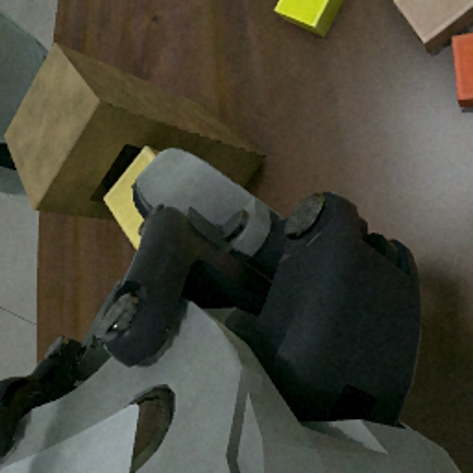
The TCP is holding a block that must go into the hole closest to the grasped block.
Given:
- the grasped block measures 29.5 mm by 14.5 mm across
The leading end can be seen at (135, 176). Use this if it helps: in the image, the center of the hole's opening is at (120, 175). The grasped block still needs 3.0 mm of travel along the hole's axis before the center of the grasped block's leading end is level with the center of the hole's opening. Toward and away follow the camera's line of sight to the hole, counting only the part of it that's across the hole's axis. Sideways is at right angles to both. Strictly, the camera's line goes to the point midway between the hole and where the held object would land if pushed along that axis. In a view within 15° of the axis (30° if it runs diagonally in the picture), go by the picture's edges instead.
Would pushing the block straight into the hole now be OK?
Not yet. Turn the block 8° counterclockwise, as seen from its back end. Move the block 4.6 mm left and 2.3 mm closer to the camera. Then push it straight in.

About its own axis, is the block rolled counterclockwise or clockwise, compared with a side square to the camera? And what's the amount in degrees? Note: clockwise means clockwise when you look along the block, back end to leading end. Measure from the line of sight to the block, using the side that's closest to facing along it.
counterclockwise, 21°
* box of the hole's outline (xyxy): [88, 143, 152, 204]
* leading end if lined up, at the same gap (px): (123, 180)
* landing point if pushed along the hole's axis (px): (131, 172)
